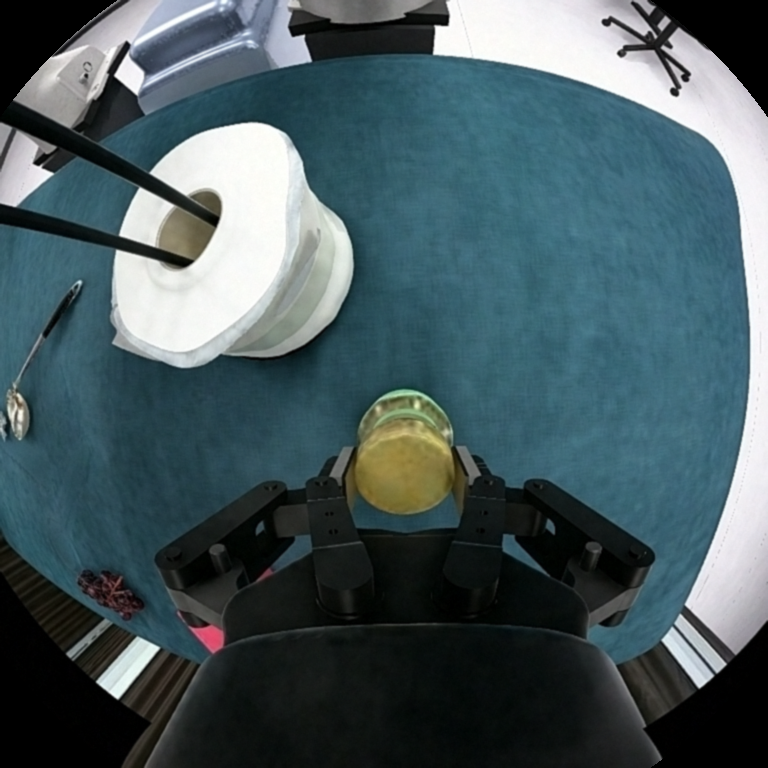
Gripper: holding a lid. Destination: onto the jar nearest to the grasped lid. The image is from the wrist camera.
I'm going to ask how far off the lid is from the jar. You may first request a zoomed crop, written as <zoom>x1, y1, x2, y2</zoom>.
<zoom>280, 340, 460, 520</zoom>
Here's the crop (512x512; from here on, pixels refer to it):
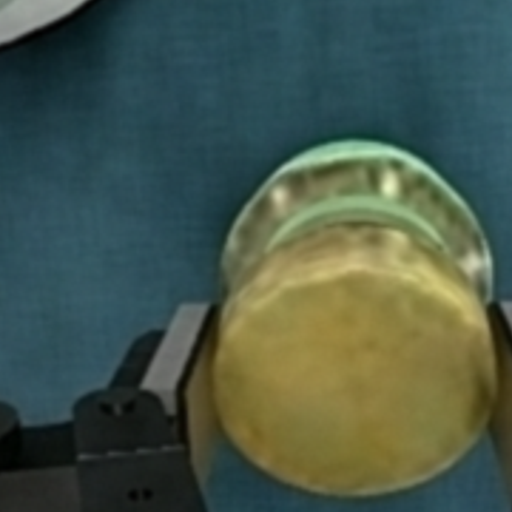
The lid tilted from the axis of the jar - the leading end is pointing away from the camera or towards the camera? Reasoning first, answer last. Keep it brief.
If it were straight, the lid would be seen about 19° from end-on
It's seen about 35° from end-on
Its back end leans 35 - 19 = 16° away from the camera, so its leading end points towards the camera
Answer: towards
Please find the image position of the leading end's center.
(354, 343)
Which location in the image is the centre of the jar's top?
(356, 314)
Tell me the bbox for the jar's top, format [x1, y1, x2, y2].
[247, 207, 466, 414]
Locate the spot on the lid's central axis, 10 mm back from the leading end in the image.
(354, 377)
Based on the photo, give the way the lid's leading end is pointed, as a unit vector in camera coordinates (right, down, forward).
[0.05, -0.36, 0.93]
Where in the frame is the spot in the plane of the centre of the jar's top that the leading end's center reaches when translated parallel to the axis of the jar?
(353, 314)
